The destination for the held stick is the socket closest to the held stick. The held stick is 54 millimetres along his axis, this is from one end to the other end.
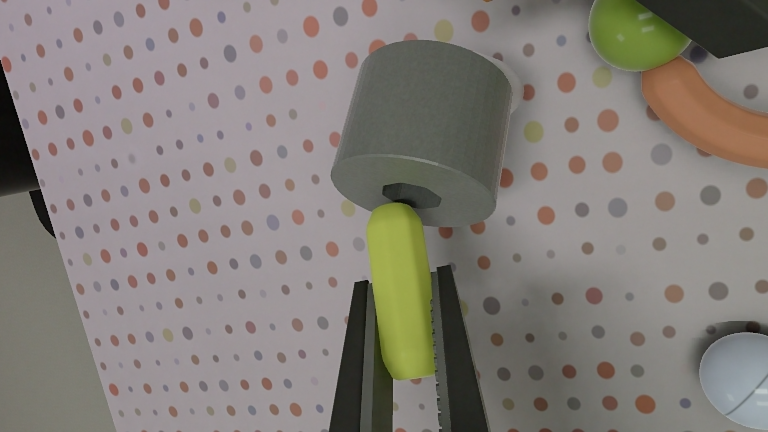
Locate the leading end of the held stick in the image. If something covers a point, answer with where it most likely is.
[391, 208]

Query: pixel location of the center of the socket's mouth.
[411, 196]

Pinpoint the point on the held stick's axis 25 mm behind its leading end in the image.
[401, 282]

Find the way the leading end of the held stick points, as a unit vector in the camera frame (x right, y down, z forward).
[-0.13, -0.93, 0.34]

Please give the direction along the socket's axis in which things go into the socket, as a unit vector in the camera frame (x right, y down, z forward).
[0.21, -0.92, 0.33]

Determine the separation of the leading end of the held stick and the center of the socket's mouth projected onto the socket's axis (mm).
3

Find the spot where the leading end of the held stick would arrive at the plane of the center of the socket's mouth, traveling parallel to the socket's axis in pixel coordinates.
[392, 200]

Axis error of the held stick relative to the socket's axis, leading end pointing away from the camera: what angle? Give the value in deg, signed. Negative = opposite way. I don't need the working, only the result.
1.5

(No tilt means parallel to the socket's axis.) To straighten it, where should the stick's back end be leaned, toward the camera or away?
It should be leaned away from the camera.

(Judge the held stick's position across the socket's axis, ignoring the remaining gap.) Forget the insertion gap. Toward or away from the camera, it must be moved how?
Toward the camera

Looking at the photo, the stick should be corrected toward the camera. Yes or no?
Yes

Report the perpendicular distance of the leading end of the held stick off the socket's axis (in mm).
9
